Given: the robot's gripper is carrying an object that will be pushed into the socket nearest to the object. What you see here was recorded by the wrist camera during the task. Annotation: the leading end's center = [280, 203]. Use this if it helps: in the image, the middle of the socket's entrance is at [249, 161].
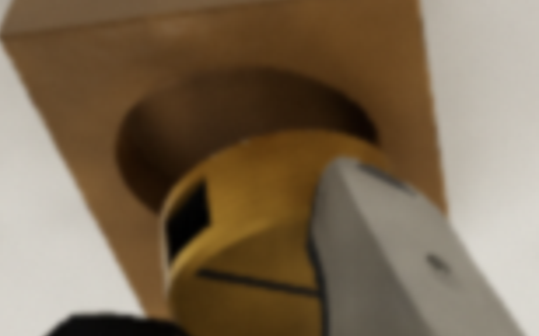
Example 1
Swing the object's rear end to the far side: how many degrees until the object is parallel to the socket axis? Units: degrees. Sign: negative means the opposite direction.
-2
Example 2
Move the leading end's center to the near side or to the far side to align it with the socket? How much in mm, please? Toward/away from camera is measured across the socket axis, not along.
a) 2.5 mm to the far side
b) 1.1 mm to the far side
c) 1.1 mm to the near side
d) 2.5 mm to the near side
d
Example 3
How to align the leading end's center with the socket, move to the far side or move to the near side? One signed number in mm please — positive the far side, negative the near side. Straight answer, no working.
-2.5
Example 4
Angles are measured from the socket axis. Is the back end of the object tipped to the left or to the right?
right
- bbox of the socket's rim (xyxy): [115, 65, 382, 241]
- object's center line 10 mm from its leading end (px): [291, 255]
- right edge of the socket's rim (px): [382, 167]
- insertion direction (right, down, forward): [-0.01, -0.60, 0.80]
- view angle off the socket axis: 51°
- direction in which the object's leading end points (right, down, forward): [-0.21, -0.63, 0.75]
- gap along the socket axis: 6.4 mm
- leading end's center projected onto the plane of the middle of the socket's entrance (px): [282, 172]
